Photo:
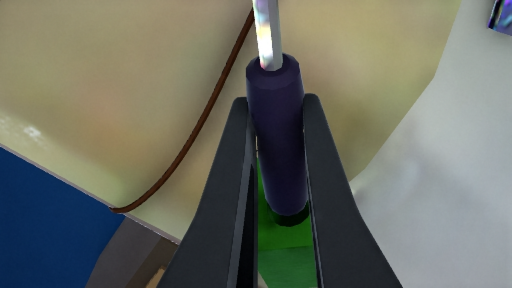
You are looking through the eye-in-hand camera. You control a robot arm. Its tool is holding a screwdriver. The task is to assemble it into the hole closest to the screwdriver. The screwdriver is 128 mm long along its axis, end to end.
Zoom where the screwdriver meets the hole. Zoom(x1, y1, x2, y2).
zoom(180, 80, 360, 260)
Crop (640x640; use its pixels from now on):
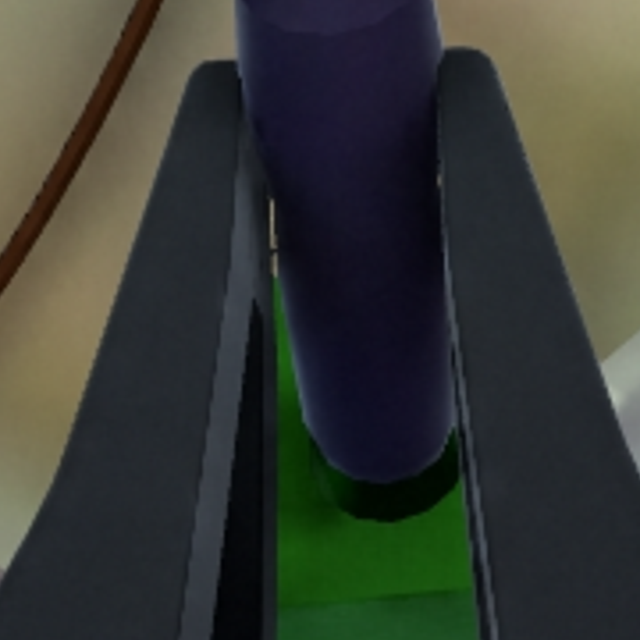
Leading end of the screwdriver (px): (383, 430)
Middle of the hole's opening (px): (387, 445)
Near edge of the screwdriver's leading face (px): (402, 489)
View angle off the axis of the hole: 27°
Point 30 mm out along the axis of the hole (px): (328, 264)
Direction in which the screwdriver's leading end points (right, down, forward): [0.11, 0.63, 0.77]
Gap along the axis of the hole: 3.2 mm
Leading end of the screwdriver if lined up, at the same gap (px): (382, 428)
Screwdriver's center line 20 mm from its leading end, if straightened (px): (344, 313)
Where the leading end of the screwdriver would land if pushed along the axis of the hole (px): (388, 447)
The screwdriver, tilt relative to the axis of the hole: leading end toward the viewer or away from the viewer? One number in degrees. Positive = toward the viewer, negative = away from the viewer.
4
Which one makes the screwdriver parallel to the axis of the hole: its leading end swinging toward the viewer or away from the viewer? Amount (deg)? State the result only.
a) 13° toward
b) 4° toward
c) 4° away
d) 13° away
c
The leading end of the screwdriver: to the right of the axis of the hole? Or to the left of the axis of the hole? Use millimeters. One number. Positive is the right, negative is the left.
0.0
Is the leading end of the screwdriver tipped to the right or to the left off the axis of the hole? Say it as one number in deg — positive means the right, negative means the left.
-6
